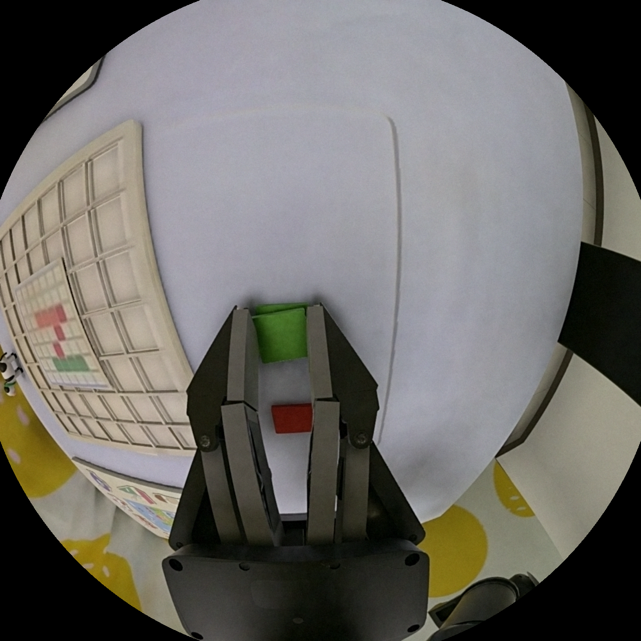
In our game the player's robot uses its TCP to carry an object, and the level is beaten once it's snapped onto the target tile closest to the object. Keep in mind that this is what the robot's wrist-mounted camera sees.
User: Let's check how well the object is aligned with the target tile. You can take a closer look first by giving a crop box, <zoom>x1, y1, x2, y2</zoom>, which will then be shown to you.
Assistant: <zoom>230, 280, 350, 400</zoom>
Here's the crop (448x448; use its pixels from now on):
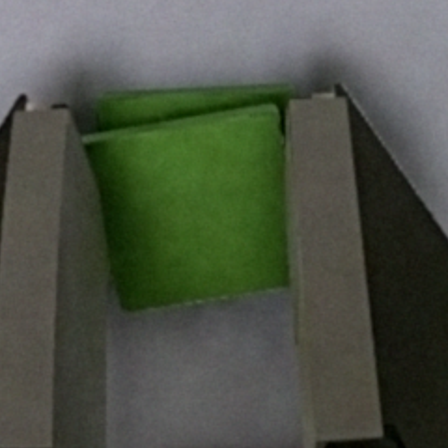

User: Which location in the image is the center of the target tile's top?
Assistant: (200, 185)

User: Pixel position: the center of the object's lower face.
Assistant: (195, 208)

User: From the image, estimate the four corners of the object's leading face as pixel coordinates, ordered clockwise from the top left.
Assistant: (76, 136), (276, 101), (307, 273), (125, 302)

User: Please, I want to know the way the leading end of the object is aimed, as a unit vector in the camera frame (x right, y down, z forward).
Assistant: [-0.11, -0.43, 0.90]

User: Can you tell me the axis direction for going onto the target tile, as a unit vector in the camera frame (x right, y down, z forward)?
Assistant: [-0.12, -0.40, 0.91]

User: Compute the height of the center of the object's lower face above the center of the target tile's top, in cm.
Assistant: 0.26 cm

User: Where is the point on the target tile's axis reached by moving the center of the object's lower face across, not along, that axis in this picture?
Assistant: (200, 194)

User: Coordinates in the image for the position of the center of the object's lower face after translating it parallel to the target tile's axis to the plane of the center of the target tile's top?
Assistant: (195, 199)

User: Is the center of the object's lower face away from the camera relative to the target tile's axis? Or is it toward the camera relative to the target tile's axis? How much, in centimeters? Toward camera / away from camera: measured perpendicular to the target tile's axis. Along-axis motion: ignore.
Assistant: away, 0.20 cm

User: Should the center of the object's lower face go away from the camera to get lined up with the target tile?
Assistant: no

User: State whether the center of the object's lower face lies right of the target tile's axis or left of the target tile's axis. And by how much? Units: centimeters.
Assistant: left, 0.05 cm

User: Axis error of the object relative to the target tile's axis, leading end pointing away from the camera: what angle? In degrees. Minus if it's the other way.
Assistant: -2

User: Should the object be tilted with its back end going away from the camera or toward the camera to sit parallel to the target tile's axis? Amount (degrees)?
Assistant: toward, 2°

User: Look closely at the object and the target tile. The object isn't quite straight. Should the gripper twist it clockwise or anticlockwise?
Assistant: clockwise

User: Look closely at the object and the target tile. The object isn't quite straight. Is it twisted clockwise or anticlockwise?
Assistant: anticlockwise

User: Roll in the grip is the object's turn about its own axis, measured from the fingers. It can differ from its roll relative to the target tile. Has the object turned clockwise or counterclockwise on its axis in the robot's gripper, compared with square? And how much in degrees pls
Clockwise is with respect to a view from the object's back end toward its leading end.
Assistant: counterclockwise, 8°
